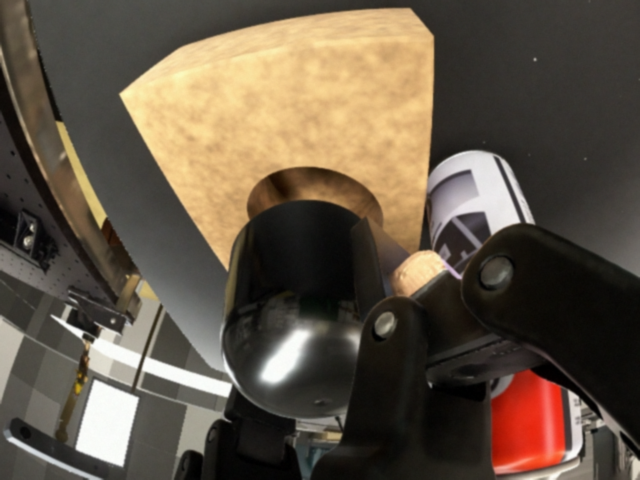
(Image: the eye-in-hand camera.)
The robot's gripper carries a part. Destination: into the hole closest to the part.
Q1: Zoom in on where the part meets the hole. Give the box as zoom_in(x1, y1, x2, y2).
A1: zoom_in(40, 100, 420, 480)
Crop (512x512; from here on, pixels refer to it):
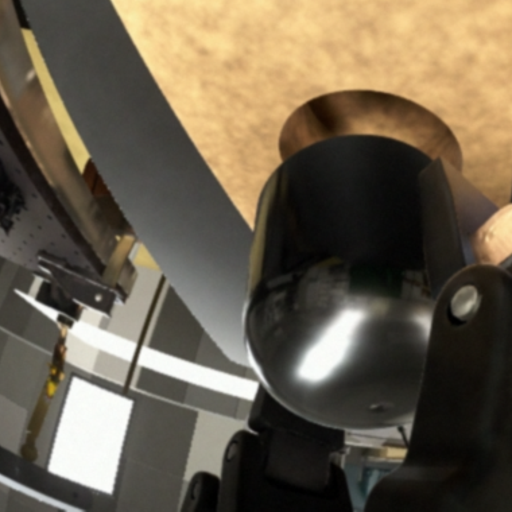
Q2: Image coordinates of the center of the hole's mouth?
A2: x=369, y=163
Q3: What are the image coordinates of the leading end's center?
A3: x=356, y=223
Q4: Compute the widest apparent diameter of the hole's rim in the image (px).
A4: 186
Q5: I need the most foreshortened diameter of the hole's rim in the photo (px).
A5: 123
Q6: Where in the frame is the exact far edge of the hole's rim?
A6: x=359, y=214
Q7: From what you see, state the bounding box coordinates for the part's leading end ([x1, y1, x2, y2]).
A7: [256, 133, 454, 290]
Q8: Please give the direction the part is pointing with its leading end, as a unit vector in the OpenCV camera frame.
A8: [-0.12, -0.57, 0.82]
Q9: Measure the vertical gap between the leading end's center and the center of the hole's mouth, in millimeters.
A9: 22
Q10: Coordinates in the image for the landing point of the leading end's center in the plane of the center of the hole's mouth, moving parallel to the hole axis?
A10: x=367, y=162
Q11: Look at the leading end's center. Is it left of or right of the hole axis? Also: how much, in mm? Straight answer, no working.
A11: 0 mm
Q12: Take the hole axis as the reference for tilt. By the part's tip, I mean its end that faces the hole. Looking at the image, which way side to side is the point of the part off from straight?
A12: Left
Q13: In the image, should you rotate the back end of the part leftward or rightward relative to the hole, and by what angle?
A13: Leftward, 11°
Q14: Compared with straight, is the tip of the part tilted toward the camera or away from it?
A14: The tip is tilted 19° away from the camera.
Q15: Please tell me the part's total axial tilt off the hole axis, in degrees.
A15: 22
